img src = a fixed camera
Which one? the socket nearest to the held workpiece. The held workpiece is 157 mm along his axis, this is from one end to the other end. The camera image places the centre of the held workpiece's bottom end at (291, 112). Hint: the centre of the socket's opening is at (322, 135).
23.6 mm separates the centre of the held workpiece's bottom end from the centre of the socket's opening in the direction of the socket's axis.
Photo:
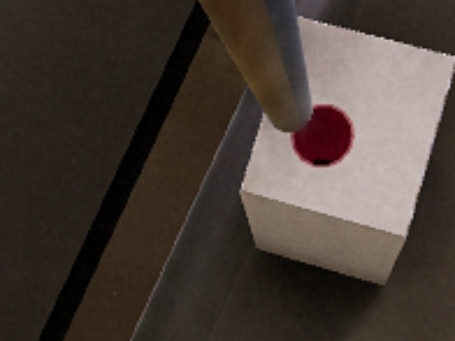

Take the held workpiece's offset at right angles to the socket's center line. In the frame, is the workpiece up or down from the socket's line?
It's down from the line in the frame.
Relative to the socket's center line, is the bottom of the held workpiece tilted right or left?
right
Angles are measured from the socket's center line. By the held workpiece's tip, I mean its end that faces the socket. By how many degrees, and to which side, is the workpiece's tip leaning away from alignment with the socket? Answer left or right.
4 degrees, right
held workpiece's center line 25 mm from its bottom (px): (259, 26)
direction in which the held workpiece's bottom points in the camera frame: [0.21, 0.17, 0.96]
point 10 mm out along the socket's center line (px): (323, 112)
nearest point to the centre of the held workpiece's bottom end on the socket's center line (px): (324, 75)
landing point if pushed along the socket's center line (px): (295, 166)
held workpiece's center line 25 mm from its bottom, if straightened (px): (284, 24)
